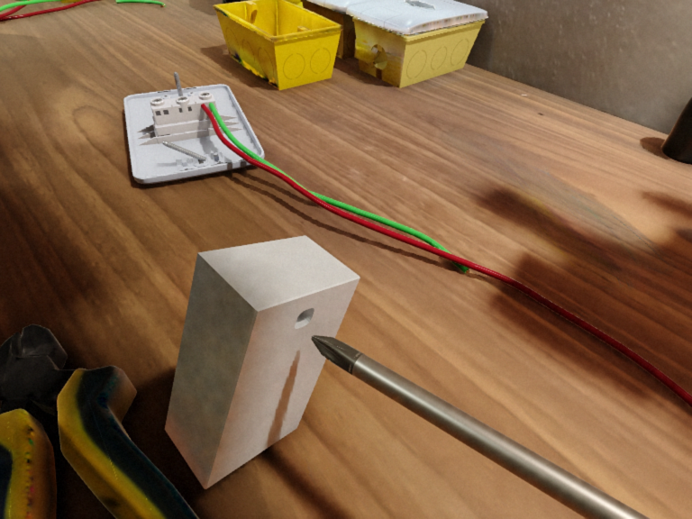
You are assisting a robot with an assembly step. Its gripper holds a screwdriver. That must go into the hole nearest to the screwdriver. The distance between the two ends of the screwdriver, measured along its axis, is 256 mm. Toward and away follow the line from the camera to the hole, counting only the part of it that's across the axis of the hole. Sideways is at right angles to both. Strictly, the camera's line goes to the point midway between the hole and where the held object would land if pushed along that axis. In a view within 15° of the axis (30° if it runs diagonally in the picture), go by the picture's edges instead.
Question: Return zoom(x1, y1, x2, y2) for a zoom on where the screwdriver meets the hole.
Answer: zoom(250, 260, 410, 420)
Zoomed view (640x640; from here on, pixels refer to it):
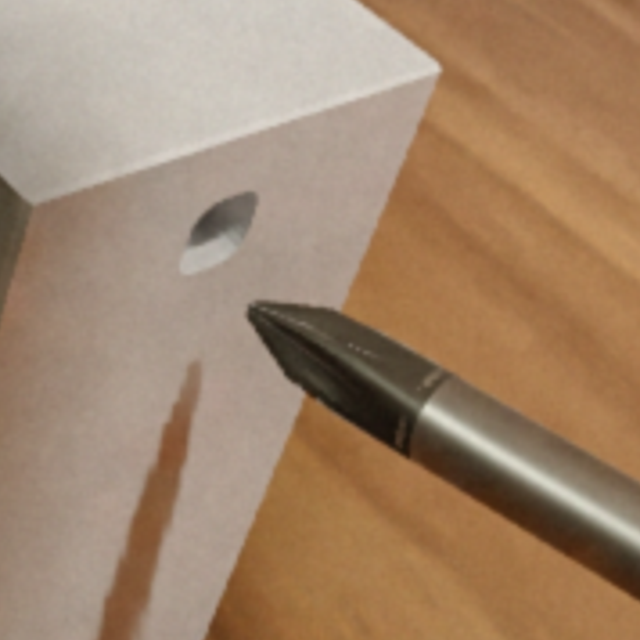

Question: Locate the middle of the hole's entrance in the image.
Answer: (219, 232)

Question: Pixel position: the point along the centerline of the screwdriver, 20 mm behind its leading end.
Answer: (502, 459)

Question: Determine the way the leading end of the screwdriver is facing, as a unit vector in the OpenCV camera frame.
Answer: [-0.81, -0.37, 0.46]

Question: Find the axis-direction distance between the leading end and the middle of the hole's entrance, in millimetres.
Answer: 3.1 mm

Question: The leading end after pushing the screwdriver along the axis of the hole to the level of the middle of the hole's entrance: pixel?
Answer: (220, 279)

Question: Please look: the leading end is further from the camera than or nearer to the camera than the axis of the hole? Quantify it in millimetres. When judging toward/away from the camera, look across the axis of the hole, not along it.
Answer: Further, 4.7 mm

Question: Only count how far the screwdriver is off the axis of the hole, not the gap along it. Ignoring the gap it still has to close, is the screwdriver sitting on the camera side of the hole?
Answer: No

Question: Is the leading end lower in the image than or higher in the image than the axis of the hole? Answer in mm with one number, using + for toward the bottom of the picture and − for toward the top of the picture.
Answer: 2.2

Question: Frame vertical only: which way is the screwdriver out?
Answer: Toward the bottom

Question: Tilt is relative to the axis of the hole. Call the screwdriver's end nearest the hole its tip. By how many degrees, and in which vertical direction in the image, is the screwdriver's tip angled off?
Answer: 11° down
